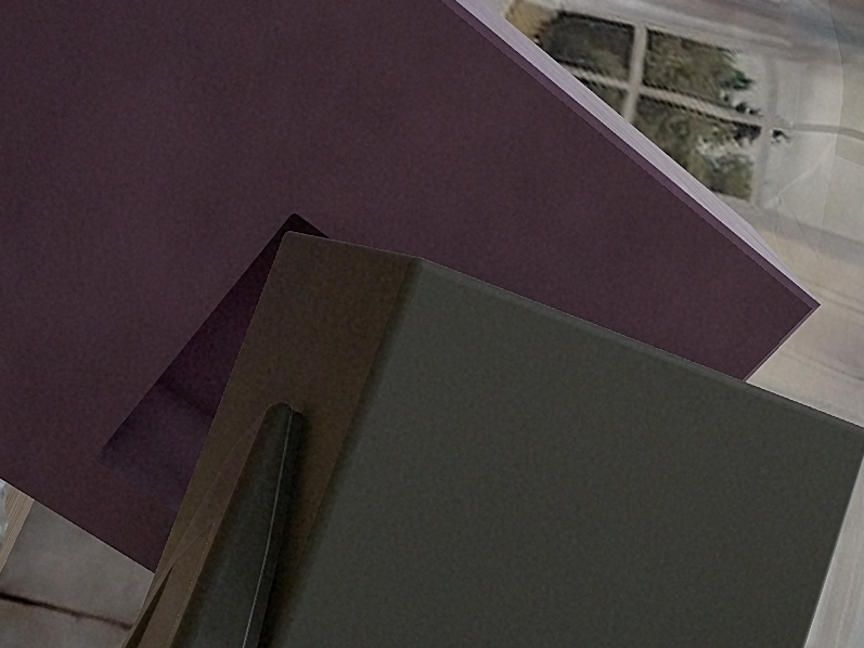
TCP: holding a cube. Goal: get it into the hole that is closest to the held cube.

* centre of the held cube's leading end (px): (397, 479)
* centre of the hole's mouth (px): (328, 434)
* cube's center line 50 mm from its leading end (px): (564, 621)
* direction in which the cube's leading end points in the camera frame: [-0.38, -0.04, 0.92]
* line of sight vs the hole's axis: 30 degrees
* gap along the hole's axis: 29.2 mm
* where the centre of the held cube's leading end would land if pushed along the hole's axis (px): (403, 381)
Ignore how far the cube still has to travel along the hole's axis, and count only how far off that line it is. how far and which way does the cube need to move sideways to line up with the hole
10.7 mm left
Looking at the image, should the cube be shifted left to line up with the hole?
Yes
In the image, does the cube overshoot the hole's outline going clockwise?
No.
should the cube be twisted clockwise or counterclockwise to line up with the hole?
clockwise
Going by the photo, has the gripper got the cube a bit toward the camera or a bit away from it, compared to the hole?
A bit toward the camera, 11.0 mm.
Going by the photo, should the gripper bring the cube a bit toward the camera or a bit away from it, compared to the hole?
A bit away from the camera, 11.0 mm.
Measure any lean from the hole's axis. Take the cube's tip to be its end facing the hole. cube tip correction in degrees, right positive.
17
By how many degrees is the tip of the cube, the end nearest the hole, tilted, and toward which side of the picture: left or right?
17° to the left
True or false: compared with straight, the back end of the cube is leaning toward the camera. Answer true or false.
true
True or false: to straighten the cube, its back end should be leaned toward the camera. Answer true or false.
false
